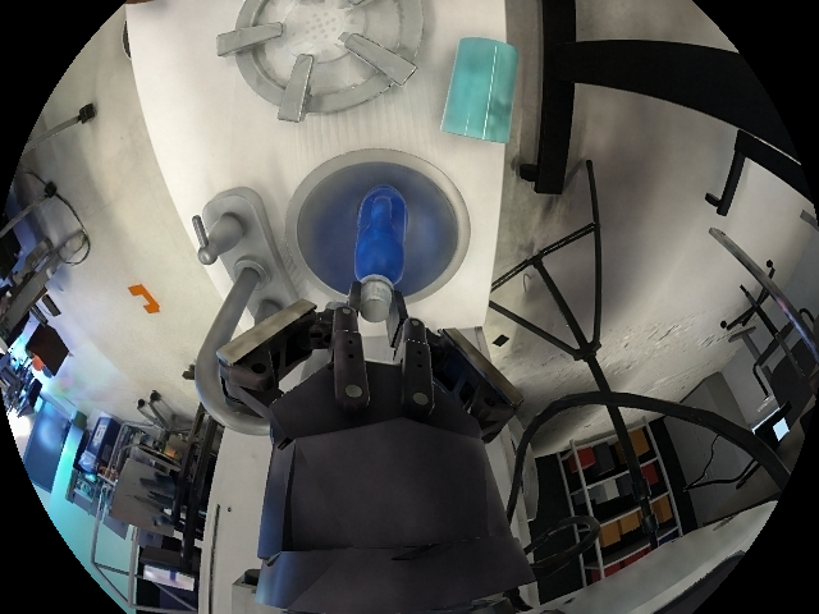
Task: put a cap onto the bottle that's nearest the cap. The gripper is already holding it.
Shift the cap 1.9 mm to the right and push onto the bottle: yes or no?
No. Swing the cap's back end 7 degrees away from the viewer, pivoting on its leading end. Then make that move, and guide it straight on.
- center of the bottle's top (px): [378, 275]
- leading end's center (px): [375, 290]
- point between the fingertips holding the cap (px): [373, 299]
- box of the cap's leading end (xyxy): [356, 274, 393, 305]
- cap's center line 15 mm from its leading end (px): [374, 302]
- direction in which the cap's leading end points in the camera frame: [-0.09, -0.59, 0.80]
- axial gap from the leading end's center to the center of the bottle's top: 17.2 mm
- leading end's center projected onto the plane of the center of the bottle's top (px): [376, 274]
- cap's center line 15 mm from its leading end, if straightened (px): [374, 305]
